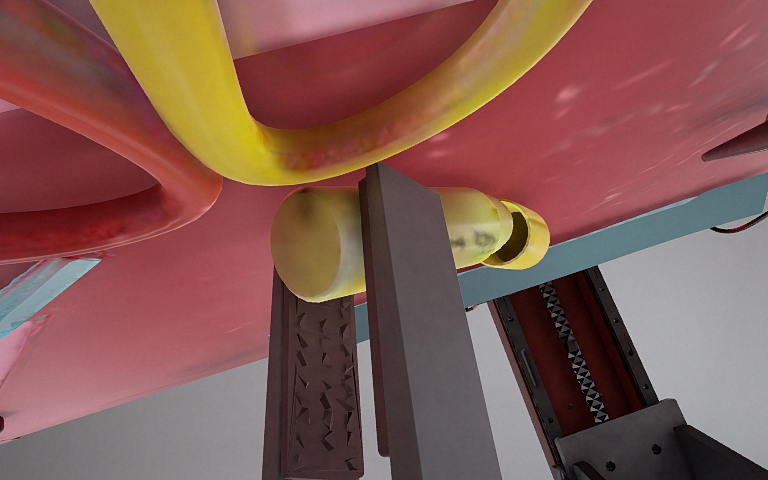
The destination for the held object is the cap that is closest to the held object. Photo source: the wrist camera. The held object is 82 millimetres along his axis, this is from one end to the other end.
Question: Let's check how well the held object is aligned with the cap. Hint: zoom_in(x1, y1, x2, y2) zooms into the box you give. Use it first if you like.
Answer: zoom_in(440, 150, 560, 270)
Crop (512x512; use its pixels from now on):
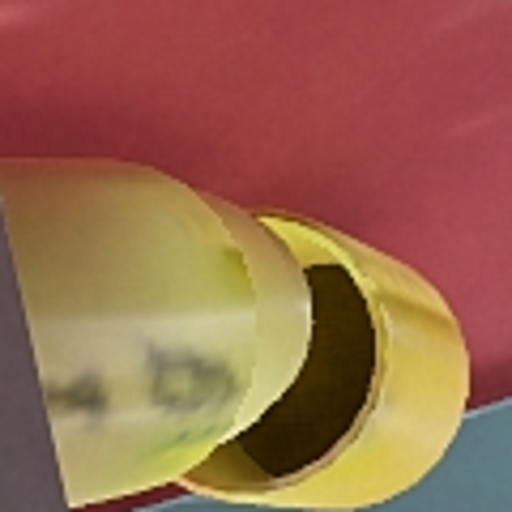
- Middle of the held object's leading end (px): (208, 315)
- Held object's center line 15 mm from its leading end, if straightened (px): (137, 293)
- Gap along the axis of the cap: 8.5 mm

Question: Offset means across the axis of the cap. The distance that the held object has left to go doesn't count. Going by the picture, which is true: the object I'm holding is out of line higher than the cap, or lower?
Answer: higher

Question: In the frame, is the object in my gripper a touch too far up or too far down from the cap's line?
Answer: up
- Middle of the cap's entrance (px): (245, 353)
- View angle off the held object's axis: 27 degrees
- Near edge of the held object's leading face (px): (308, 345)

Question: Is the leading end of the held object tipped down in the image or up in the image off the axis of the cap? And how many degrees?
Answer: 11 degrees up
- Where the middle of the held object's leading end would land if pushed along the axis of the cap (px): (244, 326)
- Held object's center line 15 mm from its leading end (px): (113, 326)

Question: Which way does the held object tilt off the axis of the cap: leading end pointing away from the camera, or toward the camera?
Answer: Toward
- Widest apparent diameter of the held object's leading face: 220 px
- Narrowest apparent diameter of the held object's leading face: 199 px
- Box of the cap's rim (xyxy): [124, 225, 376, 483]
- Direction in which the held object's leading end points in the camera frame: [0.63, -0.08, 0.78]
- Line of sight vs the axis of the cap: 19 degrees
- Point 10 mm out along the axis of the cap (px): (203, 342)

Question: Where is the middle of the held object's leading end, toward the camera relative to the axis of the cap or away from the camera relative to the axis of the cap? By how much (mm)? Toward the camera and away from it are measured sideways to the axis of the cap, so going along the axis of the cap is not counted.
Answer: 0.8 mm away
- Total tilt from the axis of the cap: 12 degrees
